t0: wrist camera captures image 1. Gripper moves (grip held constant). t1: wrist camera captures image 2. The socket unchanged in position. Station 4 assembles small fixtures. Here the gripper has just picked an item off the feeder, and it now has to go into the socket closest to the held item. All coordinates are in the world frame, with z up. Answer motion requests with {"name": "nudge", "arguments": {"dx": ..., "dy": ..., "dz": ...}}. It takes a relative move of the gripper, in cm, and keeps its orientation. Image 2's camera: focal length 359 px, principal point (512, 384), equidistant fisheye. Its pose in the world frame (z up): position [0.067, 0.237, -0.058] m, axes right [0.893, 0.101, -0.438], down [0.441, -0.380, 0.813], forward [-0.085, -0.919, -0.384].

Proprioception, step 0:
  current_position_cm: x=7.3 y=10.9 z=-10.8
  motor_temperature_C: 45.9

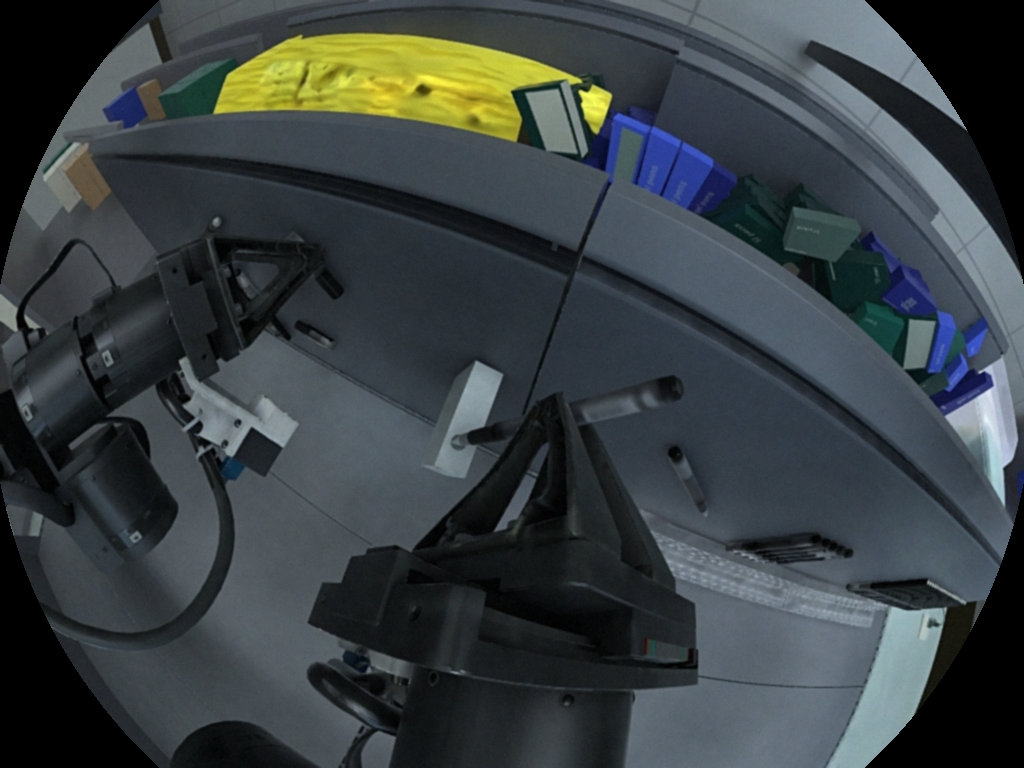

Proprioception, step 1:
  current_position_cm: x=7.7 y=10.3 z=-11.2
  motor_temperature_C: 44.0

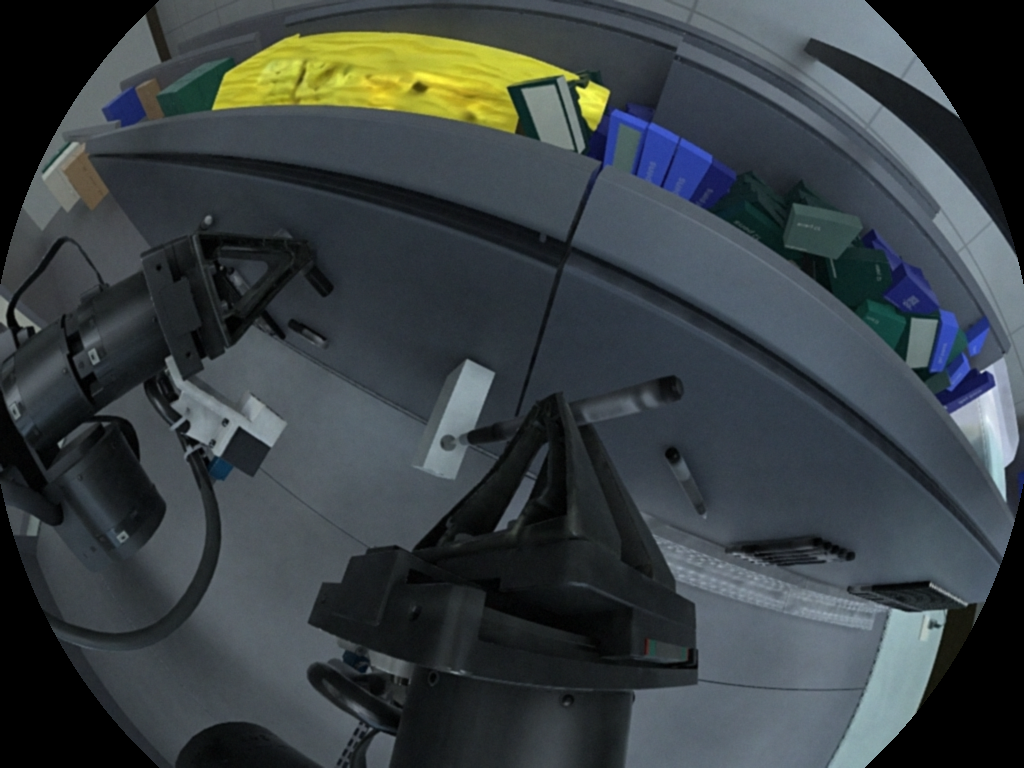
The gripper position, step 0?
x=7.3 y=10.9 z=-10.8
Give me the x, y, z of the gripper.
x=7.7 y=10.3 z=-11.2
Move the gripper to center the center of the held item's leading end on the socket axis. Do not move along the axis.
{"name": "nudge", "arguments": {"dx": 0.0, "dy": 0.0, "dz": 0.0}}
